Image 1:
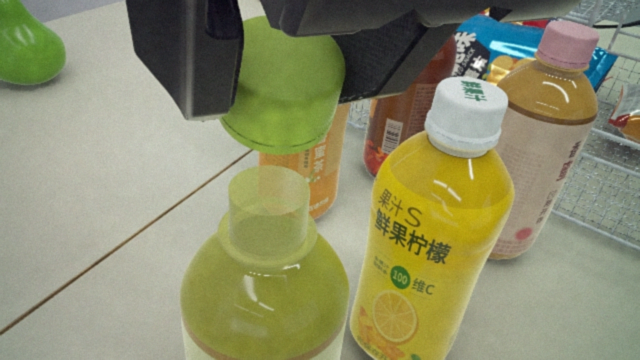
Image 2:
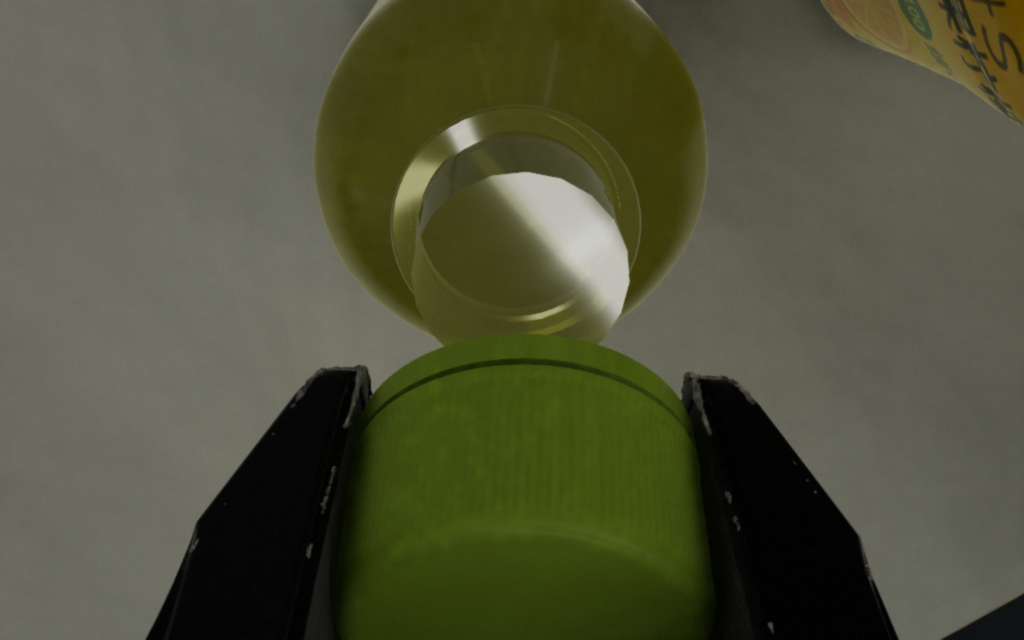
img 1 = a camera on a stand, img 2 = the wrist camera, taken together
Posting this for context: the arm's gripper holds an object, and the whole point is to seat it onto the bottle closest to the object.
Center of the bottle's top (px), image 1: (269, 188)
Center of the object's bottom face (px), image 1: (275, 109)
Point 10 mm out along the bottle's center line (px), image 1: (270, 160)
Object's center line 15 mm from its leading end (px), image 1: (282, 64)
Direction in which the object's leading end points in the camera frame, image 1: [-0.17, 0.55, 0.81]
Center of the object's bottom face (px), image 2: (524, 450)
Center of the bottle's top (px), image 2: (521, 278)
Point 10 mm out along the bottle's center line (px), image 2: (523, 314)
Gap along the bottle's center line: 29.1 mm
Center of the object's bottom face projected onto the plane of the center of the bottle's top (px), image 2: (516, 316)
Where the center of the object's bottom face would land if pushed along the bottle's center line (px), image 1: (272, 198)
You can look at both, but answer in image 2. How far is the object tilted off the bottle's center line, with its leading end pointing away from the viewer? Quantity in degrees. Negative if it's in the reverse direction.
-19.3
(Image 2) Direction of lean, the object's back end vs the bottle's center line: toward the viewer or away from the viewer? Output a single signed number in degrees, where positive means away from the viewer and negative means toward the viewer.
19.3
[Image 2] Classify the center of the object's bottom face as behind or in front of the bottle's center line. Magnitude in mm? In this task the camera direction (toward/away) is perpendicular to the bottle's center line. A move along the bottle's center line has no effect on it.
Behind, 4.6 mm
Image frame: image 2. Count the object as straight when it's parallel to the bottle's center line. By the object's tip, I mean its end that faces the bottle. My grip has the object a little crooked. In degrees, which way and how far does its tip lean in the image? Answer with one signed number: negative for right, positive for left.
-3.1°
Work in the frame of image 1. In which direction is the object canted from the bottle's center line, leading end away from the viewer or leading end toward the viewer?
Away
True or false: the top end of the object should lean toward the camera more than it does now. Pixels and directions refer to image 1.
False
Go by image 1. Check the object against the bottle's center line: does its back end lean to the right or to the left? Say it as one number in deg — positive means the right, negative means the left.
4.3
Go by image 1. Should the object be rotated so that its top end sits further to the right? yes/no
no
